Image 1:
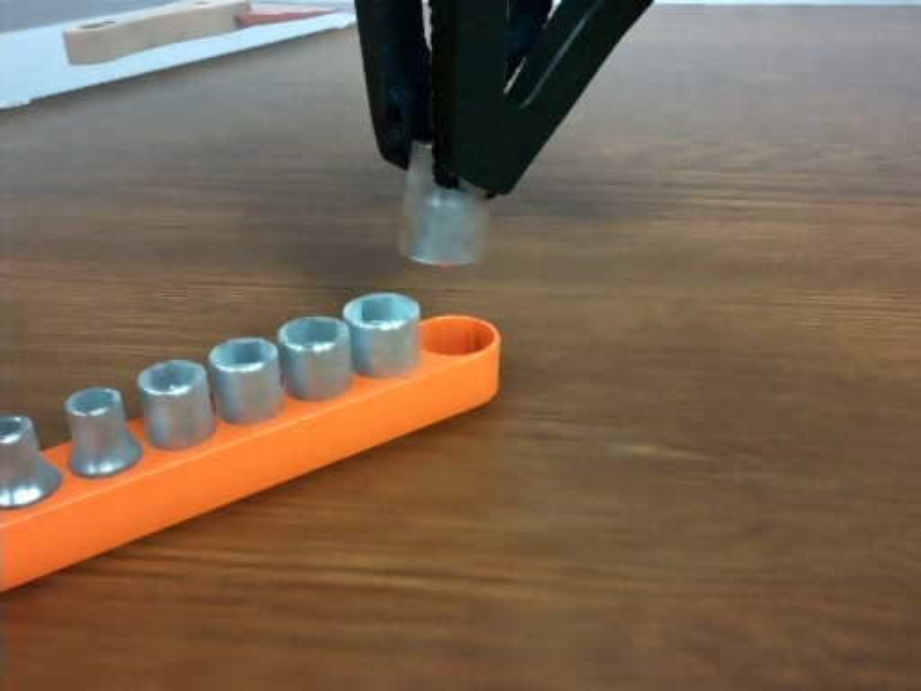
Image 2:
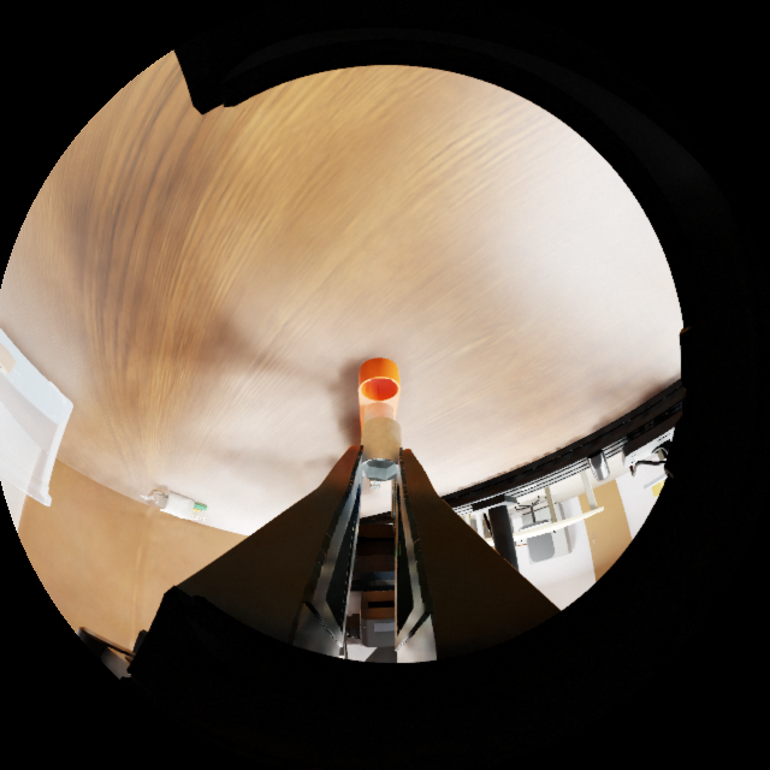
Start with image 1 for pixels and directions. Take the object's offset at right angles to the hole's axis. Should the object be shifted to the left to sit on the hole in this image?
No
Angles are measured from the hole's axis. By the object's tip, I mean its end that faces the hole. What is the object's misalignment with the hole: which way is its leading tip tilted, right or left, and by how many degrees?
Left, 8 degrees
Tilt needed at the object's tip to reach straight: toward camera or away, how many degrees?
Away, 11°
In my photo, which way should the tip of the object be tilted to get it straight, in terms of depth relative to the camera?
Away from the camera
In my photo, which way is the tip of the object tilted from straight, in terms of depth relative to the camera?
Toward the camera
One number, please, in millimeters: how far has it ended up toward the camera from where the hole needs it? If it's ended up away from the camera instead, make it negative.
+2.4 mm
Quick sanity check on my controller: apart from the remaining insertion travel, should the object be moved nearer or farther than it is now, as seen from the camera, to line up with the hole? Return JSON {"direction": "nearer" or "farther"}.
{"direction": "farther"}
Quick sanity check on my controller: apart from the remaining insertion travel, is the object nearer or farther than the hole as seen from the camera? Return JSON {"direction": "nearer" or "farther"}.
{"direction": "nearer"}
